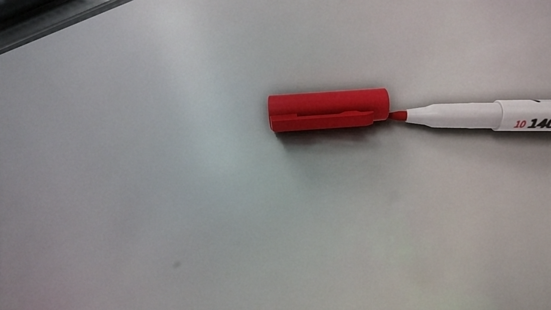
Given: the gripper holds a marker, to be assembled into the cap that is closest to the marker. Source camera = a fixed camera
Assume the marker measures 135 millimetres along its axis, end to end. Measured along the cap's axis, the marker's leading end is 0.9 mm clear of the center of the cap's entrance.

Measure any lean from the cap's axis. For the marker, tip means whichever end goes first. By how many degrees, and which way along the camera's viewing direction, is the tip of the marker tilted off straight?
6° away from the camera
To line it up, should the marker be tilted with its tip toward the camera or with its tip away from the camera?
Tilt it 6° with its tip toward the camera.
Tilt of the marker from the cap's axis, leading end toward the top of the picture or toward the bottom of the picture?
Up
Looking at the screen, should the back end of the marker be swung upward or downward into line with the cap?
upward
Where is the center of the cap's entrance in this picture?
[384, 103]
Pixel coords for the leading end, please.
[386, 115]
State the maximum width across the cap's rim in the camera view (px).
28
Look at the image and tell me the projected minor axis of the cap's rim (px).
8
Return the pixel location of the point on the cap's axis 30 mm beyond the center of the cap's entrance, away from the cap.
[474, 96]
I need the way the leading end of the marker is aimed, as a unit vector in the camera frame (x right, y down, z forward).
[-0.99, -0.01, 0.15]
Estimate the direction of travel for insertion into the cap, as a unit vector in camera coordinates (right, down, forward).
[-1.00, 0.07, 0.05]
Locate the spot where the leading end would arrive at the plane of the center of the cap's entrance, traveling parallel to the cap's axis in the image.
[383, 116]
